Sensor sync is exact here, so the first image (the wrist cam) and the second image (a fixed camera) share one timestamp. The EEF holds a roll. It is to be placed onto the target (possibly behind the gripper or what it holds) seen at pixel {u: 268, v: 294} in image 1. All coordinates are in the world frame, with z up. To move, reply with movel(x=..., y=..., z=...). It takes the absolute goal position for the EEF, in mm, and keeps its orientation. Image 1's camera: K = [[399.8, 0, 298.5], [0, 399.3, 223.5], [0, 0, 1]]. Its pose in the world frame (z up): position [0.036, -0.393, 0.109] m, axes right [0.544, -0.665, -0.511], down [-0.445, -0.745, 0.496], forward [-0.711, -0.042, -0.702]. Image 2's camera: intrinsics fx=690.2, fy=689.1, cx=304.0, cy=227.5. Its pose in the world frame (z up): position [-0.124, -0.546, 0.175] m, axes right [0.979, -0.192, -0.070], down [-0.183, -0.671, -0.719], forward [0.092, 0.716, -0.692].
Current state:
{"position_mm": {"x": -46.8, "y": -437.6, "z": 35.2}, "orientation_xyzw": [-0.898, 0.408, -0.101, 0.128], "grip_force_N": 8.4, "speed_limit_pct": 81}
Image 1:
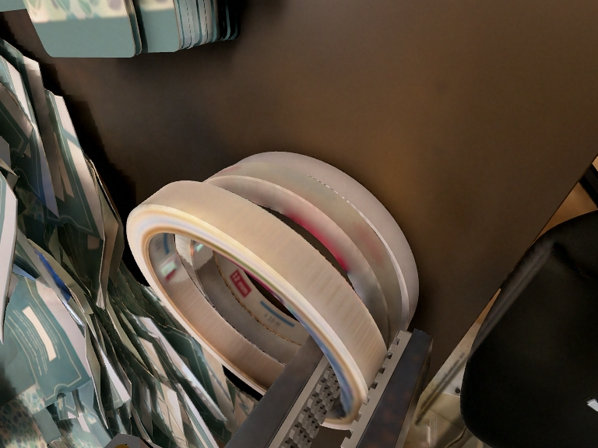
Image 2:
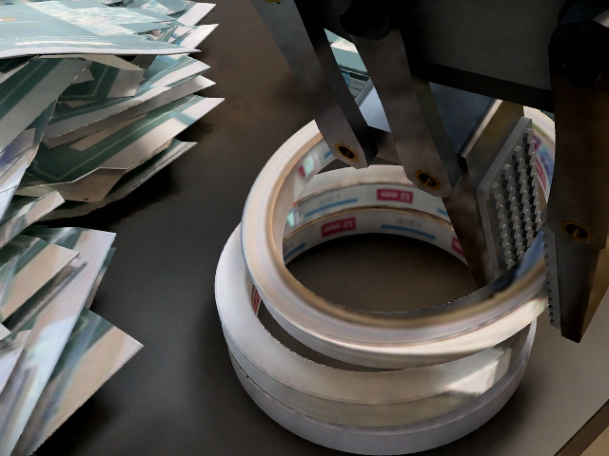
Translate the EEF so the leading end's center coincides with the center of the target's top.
movel(x=-58.0, y=-440.0, z=23.1)
